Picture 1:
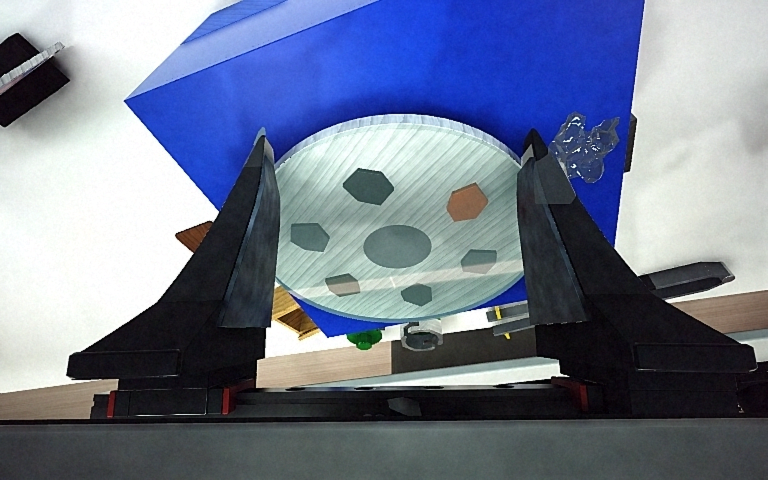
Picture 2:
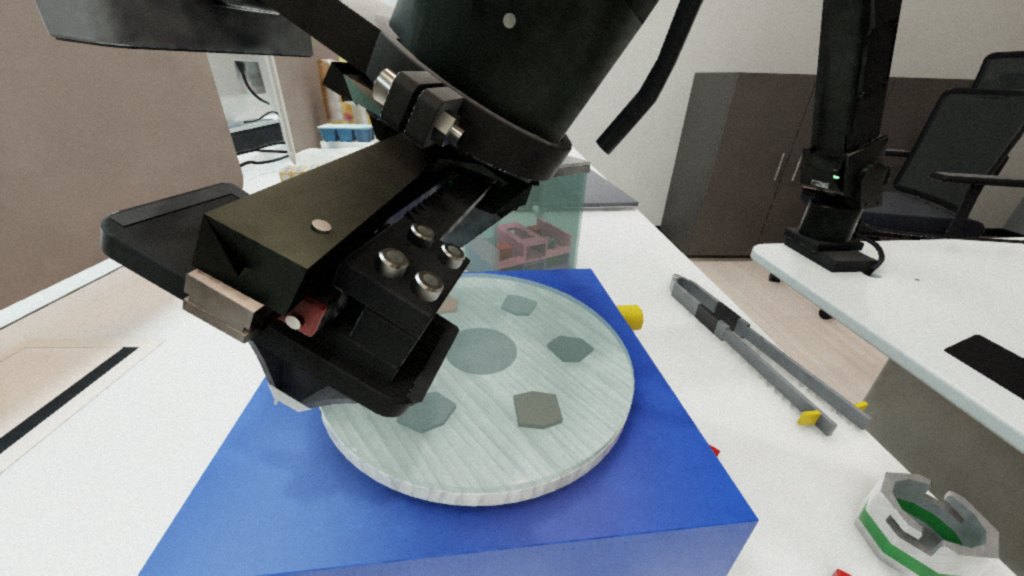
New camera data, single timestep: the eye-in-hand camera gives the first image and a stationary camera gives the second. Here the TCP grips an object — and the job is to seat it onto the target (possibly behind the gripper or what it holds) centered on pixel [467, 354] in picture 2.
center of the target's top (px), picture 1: [420, 213]
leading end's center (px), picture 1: [397, 237]
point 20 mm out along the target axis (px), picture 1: [423, 245]
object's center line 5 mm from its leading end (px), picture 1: [397, 246]
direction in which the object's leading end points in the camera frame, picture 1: [0.00, -0.76, 0.66]
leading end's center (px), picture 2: [480, 360]
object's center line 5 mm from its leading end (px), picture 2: [480, 351]
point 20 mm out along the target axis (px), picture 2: [466, 317]
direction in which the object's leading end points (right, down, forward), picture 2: [-0.08, 0.86, 0.50]
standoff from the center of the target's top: 6.1 mm
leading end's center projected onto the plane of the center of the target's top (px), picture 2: [480, 371]
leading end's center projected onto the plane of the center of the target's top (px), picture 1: [396, 228]

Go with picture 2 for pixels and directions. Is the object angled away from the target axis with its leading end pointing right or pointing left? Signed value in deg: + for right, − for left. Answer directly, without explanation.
-3

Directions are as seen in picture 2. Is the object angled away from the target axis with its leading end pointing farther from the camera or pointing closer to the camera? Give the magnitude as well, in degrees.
farther, 2 degrees

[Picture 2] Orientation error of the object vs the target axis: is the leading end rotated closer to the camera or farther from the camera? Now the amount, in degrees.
farther, 2 degrees

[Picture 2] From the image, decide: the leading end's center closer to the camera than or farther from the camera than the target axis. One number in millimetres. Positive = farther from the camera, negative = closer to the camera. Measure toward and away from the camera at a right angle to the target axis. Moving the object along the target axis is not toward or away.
-12.5

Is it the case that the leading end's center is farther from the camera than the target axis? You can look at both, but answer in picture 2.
no

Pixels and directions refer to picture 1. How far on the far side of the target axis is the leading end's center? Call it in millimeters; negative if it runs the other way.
8.2

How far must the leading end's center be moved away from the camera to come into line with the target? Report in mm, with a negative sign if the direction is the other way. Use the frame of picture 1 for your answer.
-8.2
